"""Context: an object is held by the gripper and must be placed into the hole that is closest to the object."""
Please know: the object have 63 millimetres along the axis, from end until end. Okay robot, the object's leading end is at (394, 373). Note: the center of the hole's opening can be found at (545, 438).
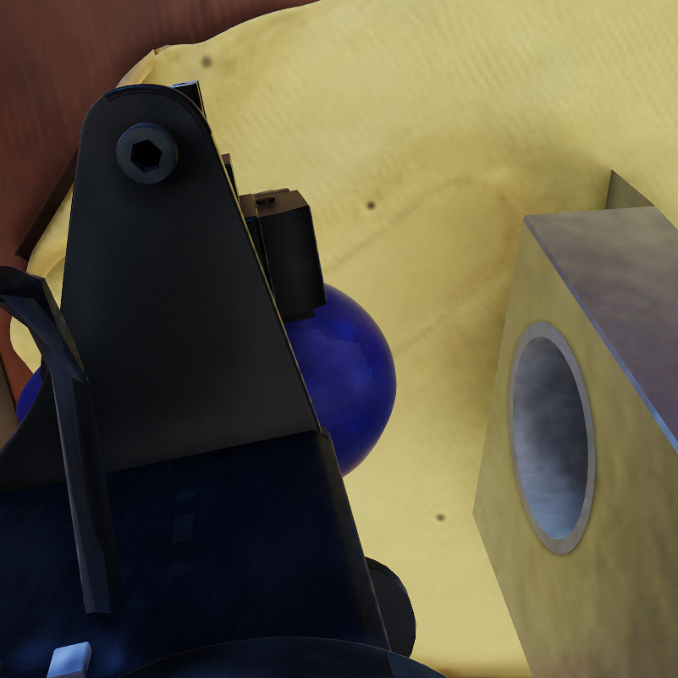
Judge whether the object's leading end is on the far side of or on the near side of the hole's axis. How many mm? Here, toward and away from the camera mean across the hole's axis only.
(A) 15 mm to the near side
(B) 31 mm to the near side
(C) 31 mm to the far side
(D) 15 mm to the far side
A
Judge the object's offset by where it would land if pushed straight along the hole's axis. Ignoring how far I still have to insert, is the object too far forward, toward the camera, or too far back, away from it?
It's too far forward.
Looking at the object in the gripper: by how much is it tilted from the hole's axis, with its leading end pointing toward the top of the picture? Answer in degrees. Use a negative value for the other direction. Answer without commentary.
+0.7
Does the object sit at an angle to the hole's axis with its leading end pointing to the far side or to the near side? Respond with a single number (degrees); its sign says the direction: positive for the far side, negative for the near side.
-1.0
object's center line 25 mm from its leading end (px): (249, 390)
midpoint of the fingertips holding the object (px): (244, 360)
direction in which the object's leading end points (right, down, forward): [0.99, -0.11, 0.13]
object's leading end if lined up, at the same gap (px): (387, 456)
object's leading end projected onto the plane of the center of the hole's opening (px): (566, 357)
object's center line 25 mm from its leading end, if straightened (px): (249, 388)
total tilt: 1.3 degrees
